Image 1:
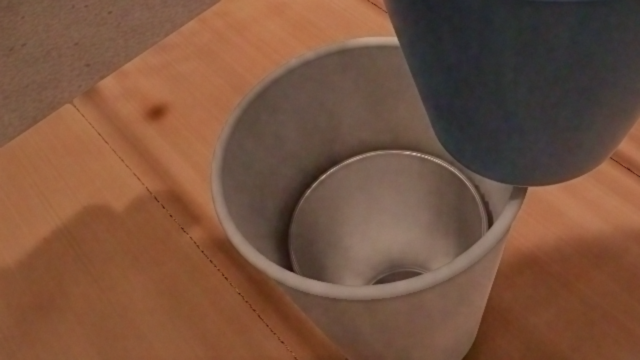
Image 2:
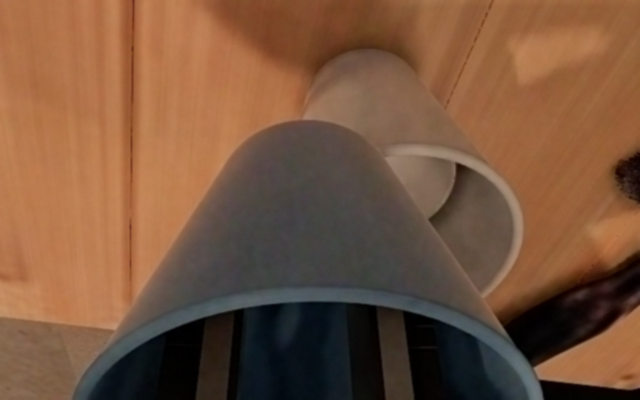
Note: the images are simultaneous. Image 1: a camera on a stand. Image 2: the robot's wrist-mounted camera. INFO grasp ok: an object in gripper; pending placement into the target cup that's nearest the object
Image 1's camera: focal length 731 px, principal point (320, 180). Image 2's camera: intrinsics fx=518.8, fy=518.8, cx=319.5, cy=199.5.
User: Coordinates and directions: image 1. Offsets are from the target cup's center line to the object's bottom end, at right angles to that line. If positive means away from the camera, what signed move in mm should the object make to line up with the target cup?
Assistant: -2 mm

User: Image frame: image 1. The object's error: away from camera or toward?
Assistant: Away from the camera.

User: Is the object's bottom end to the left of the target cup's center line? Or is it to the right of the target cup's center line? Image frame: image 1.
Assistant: right

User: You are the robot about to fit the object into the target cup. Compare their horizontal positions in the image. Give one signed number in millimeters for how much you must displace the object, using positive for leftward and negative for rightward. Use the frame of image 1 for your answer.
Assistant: +45 mm

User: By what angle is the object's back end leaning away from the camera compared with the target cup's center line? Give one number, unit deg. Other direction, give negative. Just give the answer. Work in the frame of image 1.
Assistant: -2
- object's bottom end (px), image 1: (525, 111)
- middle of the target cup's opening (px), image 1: (363, 149)
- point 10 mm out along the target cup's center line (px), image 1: (357, 127)
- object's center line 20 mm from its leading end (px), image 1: (531, 60)
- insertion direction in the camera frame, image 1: [0.21, 0.58, 0.79]
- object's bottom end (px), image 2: (306, 191)
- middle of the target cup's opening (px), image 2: (391, 256)
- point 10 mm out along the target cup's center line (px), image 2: (394, 277)
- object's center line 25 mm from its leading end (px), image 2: (306, 247)
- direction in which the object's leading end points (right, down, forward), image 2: [-0.02, -0.60, 0.80]
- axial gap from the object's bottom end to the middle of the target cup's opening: 5 mm
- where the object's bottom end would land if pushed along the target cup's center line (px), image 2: (306, 181)
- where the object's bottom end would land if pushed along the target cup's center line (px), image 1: (525, 122)
